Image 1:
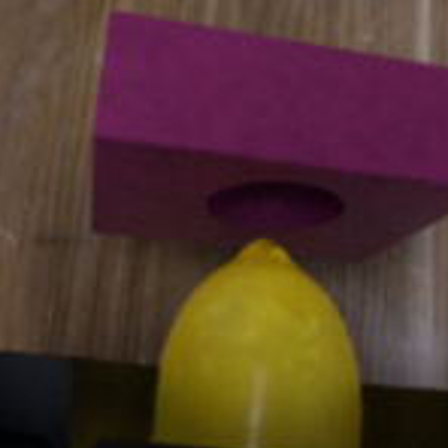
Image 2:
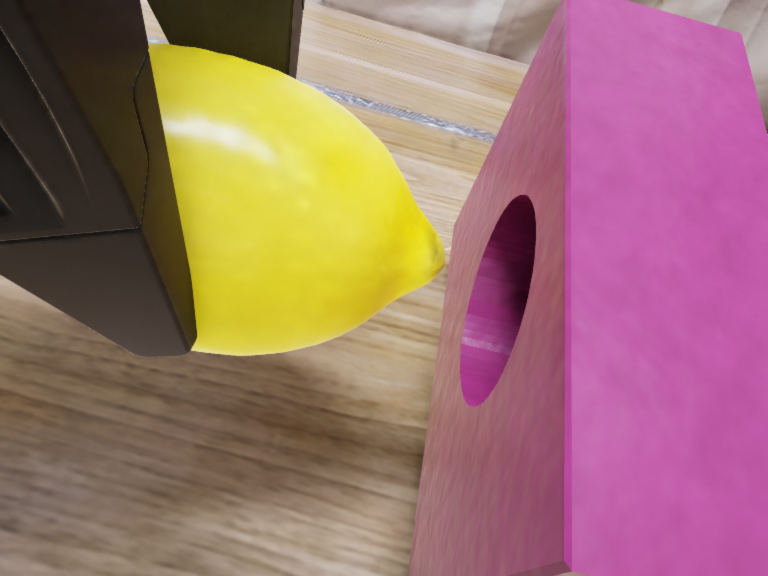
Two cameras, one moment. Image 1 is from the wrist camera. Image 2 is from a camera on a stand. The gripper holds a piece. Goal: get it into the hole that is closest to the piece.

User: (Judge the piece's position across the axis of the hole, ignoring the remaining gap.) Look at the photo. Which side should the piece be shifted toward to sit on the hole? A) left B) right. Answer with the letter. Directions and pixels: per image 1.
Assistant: B

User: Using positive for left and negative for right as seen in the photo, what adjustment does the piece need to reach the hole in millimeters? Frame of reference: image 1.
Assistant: -3 mm

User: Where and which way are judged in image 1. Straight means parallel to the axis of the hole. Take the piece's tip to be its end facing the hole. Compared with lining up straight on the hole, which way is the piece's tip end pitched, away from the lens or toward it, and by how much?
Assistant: Toward the lens, 2°

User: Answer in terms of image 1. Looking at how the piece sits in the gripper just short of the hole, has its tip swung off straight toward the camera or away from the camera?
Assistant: Its tip has swung 2° toward the camera.

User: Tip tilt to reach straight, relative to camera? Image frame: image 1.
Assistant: 2° away from the camera.

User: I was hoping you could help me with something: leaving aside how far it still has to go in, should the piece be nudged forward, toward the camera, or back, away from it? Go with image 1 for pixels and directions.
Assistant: back
